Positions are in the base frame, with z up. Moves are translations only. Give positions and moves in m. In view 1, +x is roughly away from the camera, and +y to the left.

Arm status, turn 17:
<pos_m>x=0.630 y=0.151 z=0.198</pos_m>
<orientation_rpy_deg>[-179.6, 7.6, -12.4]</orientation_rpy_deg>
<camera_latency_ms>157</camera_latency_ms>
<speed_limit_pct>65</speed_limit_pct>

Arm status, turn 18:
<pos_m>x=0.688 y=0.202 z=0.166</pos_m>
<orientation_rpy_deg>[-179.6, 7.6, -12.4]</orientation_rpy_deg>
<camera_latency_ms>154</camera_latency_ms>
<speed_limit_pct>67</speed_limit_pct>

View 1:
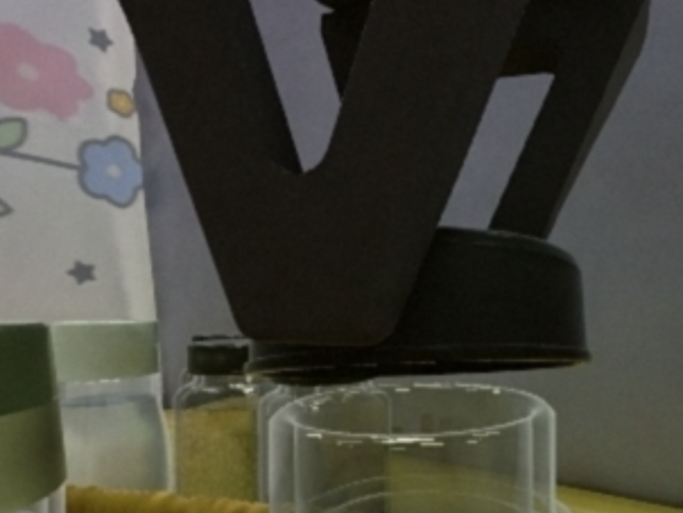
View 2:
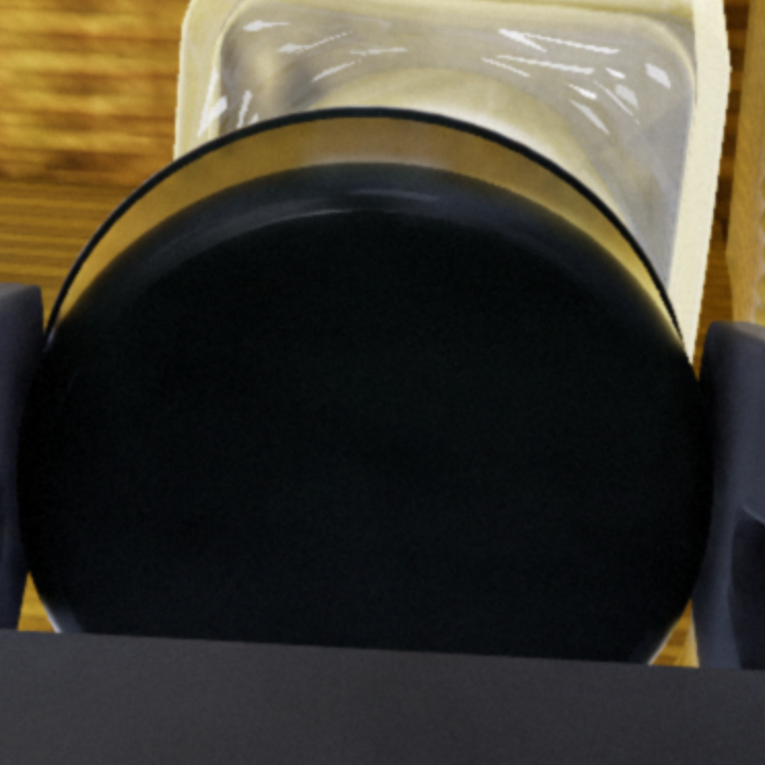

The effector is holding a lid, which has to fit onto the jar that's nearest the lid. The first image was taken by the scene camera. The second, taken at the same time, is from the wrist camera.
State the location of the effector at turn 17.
x=0.630 y=0.151 z=0.198
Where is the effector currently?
x=0.688 y=0.202 z=0.166
